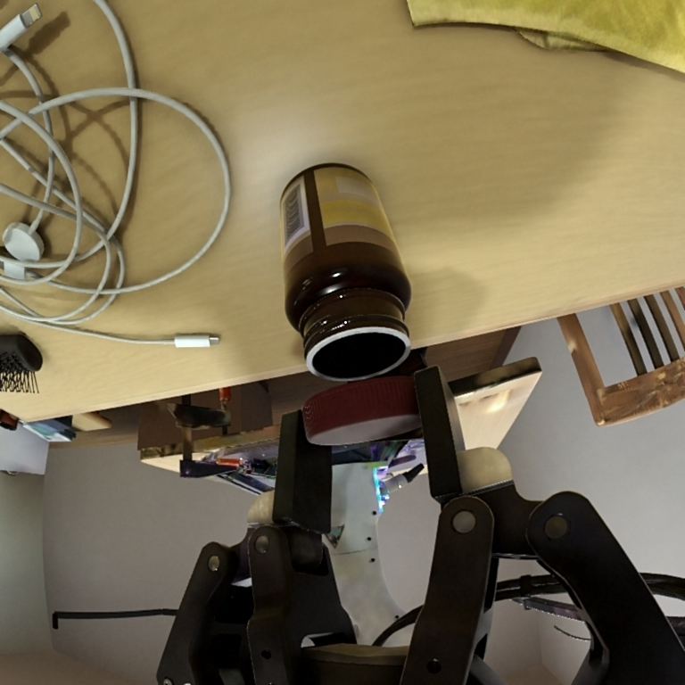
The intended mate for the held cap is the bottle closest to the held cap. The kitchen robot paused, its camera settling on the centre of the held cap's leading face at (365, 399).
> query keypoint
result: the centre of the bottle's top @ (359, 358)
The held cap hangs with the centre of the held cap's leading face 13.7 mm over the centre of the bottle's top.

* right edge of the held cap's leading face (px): (428, 386)
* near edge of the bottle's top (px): (354, 330)
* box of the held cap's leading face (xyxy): [301, 375, 428, 416]
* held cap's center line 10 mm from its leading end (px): (371, 429)
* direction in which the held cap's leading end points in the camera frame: [-0.16, -0.90, 0.42]
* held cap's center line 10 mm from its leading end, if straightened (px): (371, 428)
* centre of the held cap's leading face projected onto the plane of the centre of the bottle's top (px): (358, 361)

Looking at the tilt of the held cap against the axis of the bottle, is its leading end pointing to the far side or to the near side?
near side

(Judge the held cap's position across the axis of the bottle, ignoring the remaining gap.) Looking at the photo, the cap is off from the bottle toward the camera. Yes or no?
No
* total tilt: 6°
